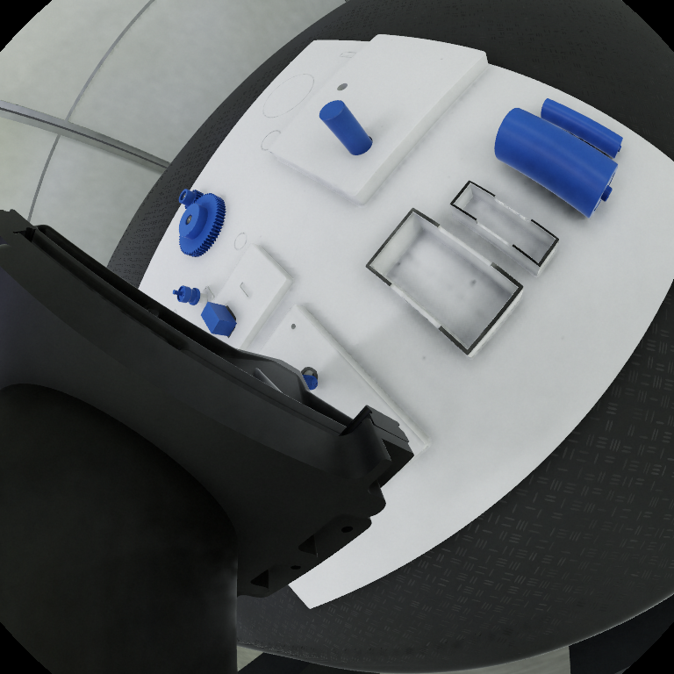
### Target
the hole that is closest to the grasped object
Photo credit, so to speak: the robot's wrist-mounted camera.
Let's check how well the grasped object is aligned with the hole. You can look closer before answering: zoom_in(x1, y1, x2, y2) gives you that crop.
zoom_in(280, 320, 380, 420)
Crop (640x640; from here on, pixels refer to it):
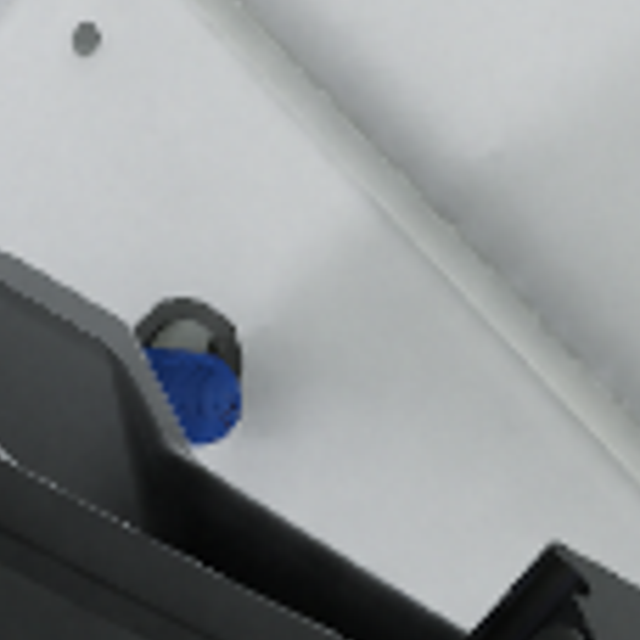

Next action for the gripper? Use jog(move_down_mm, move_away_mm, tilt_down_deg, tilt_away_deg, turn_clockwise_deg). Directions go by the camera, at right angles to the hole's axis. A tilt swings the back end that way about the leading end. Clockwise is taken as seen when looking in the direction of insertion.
jog(-2.7, 4.1, 3, 1, 0)

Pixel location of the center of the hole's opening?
(181, 368)

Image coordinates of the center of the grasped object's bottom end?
(201, 399)

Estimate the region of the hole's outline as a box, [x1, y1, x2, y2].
[141, 319, 222, 418]

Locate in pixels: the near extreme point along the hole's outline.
(223, 367)

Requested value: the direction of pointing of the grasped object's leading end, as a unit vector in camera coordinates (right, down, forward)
[0.47, 0.15, 0.87]

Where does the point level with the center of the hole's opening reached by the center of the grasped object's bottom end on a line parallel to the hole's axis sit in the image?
(221, 398)
